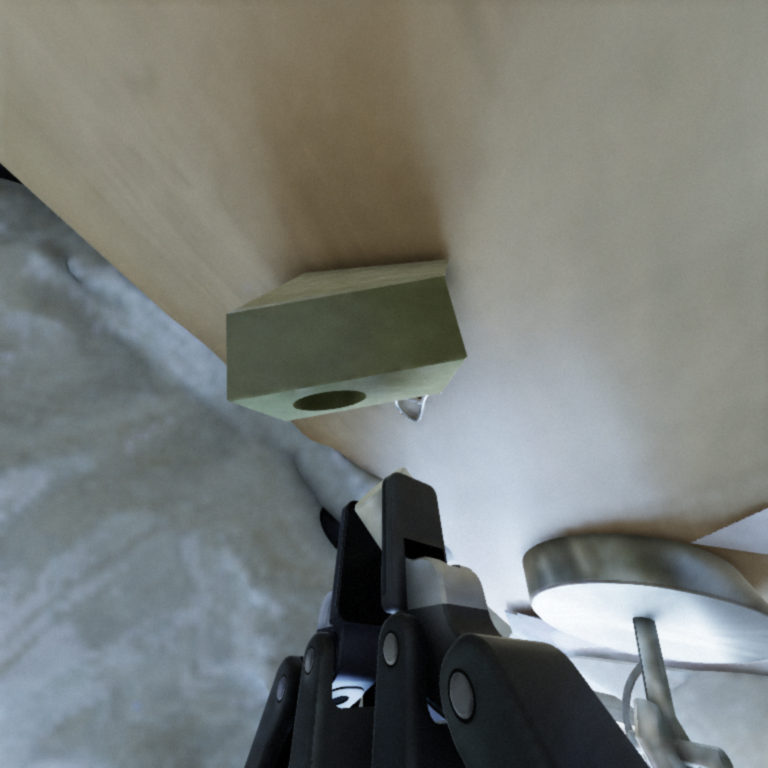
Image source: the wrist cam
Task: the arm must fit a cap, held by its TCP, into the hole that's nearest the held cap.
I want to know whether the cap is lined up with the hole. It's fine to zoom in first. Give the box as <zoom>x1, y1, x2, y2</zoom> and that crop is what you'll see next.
<zoom>280, 320, 520, 560</zoom>
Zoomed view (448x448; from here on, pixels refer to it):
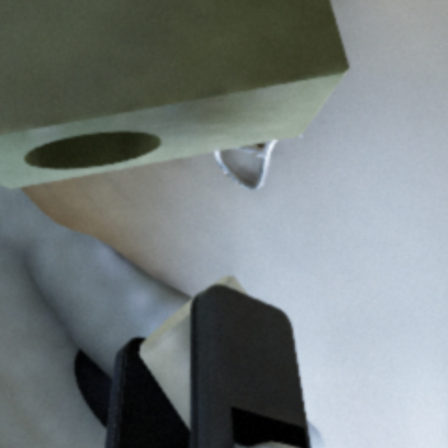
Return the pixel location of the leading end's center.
x=185, y=309
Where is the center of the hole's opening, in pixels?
x=95, y=152
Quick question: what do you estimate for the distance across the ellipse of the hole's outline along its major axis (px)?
139 px
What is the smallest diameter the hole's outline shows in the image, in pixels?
33 px
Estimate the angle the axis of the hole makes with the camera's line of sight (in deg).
76°
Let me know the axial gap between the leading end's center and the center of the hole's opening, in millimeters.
38.3 mm
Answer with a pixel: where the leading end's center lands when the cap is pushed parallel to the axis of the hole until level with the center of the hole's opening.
x=158, y=142
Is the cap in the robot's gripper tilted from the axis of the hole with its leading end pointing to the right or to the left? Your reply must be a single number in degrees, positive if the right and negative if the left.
-27
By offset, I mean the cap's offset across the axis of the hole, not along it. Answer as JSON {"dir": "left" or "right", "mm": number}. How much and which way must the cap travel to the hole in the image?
{"dir": "left", "mm": 15.1}
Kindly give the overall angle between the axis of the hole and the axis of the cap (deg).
27°
